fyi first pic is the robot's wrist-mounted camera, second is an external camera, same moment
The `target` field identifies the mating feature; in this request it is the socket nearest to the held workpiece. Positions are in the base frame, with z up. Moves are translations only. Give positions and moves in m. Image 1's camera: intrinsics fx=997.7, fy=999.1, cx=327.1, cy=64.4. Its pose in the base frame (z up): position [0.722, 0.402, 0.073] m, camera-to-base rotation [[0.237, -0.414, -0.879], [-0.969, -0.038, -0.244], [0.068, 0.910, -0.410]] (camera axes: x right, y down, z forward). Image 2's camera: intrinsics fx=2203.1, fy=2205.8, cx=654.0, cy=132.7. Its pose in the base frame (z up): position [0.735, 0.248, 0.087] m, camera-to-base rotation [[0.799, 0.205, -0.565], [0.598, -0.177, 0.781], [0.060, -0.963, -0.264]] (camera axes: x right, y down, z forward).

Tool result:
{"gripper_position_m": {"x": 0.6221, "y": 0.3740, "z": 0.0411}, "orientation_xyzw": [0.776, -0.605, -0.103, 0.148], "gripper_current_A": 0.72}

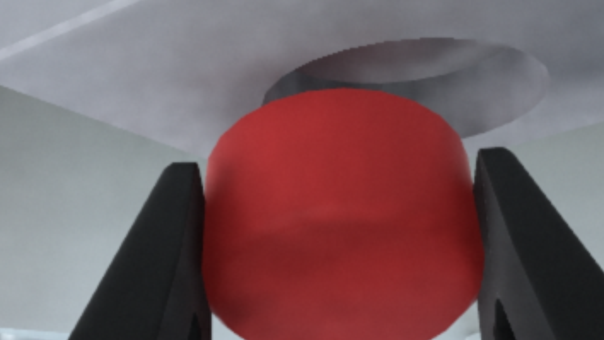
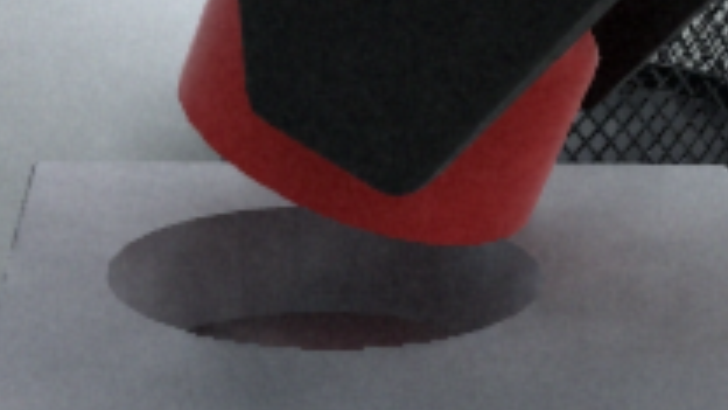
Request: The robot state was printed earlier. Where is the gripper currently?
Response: {"x": 0.6221, "y": 0.3740, "z": 0.0411}
